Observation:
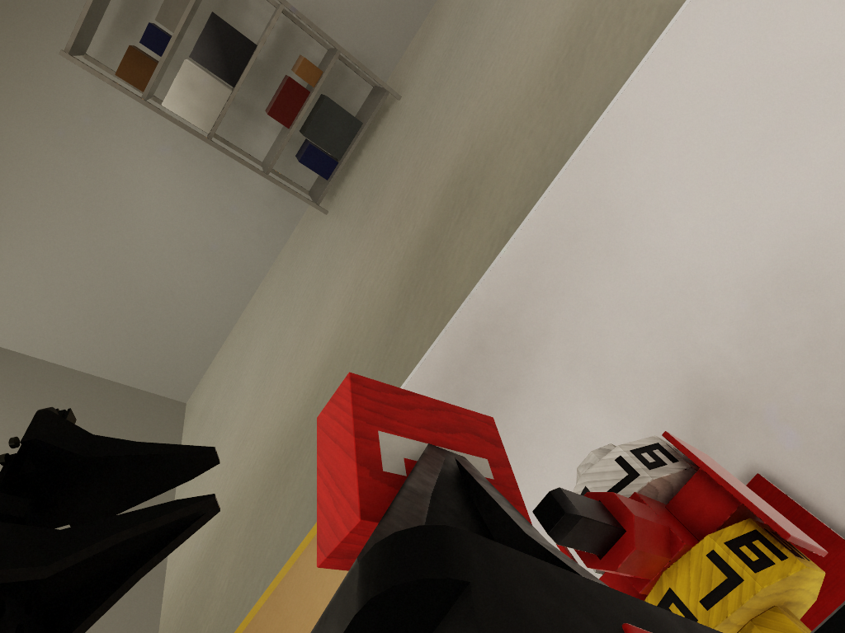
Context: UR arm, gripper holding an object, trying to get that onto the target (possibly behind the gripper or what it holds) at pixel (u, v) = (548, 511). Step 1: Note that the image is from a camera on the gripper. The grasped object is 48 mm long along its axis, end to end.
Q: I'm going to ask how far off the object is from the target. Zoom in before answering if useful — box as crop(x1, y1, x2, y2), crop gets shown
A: crop(350, 380, 590, 620)
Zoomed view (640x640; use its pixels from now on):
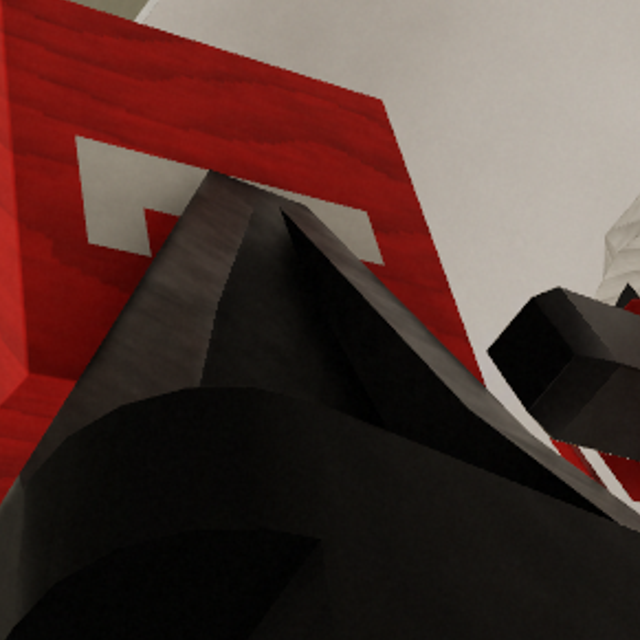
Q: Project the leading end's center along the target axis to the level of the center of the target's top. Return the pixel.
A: x=529, y=351
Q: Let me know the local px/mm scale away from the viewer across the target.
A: 7.5
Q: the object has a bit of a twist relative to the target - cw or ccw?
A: cw
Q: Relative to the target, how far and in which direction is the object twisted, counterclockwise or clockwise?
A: It's twisted 9° clockwise.
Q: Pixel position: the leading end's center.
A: x=382, y=306
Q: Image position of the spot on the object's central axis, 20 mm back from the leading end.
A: x=224, y=271
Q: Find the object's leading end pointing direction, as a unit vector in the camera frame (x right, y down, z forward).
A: [0.83, 0.34, 0.45]
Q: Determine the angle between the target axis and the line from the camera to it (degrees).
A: 37°
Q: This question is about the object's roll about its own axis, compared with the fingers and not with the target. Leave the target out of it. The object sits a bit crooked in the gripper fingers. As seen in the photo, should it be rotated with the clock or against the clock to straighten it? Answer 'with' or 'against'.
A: against
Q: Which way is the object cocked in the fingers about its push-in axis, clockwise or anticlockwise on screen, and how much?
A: clockwise, 12°
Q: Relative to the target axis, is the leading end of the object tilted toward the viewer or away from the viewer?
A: toward
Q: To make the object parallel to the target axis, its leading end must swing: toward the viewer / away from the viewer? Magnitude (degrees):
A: away, 6°
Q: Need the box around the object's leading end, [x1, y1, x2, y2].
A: [286, 98, 513, 552]
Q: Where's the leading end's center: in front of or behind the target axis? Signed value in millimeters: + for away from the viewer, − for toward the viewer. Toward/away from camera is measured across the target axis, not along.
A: 0.0
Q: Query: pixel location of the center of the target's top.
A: x=529, y=351
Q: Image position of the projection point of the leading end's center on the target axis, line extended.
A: x=383, y=306
